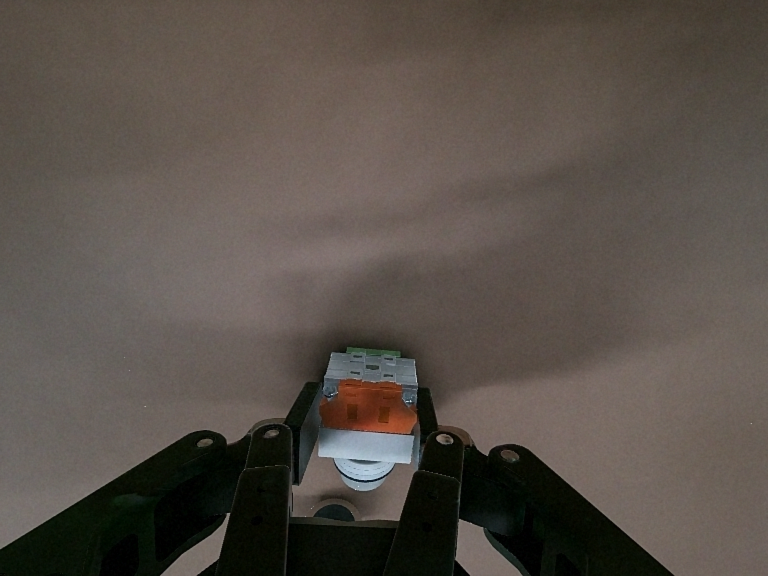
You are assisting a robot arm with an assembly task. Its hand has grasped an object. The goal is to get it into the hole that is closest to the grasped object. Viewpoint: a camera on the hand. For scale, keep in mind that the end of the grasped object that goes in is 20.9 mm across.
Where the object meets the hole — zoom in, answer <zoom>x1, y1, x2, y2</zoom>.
<zoom>250, 256, 570, 576</zoom>
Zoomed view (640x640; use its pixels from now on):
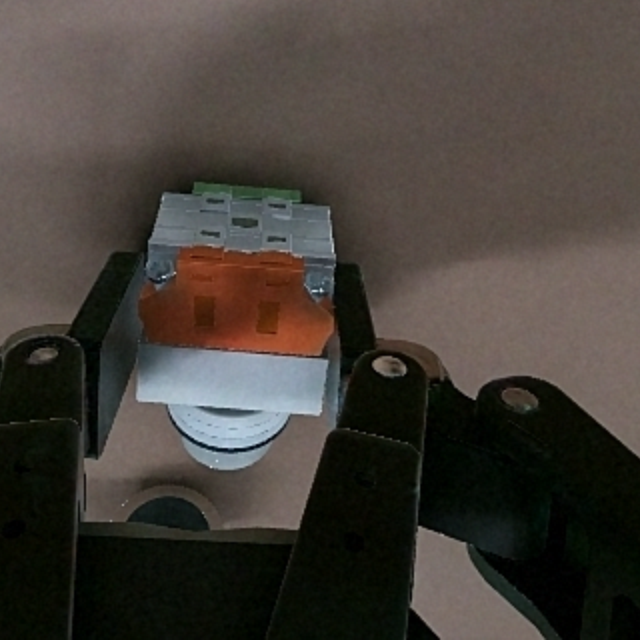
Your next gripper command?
Move the object 12.9 mm left and 2.0 mm toward the camera. Then guide it straight in.
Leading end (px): [226, 430]
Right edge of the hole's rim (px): [210, 538]
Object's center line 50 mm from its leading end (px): [242, 243]
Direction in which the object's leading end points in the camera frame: [-0.08, 0.93, 0.36]
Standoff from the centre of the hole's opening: 32.4 mm
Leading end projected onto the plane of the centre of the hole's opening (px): [219, 530]
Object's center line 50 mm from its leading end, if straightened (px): [240, 244]
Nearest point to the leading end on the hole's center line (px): [168, 436]
